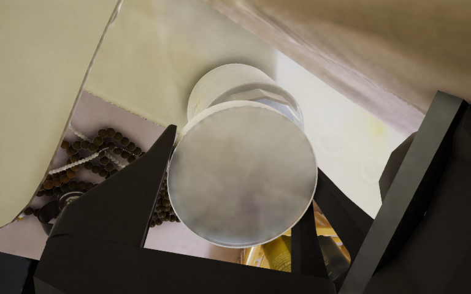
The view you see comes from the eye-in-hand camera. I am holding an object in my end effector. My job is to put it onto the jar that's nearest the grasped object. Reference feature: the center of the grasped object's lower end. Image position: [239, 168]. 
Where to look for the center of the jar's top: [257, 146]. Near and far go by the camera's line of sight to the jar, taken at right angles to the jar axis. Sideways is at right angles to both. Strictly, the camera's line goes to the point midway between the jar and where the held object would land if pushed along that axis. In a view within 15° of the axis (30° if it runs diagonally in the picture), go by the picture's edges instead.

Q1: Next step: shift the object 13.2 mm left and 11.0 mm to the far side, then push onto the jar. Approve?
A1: No. That move goes the wrong way. Tilt the object's tail end 15° to the far side, pivoting on its leading end. Shift the object 13.2 mm right and 11.0 mm to the far side. Then guide it straight on.
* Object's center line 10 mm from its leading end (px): [242, 176]
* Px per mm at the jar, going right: 1.9
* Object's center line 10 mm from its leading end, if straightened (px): [245, 181]
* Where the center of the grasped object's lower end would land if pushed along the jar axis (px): [226, 143]
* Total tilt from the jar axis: 15°
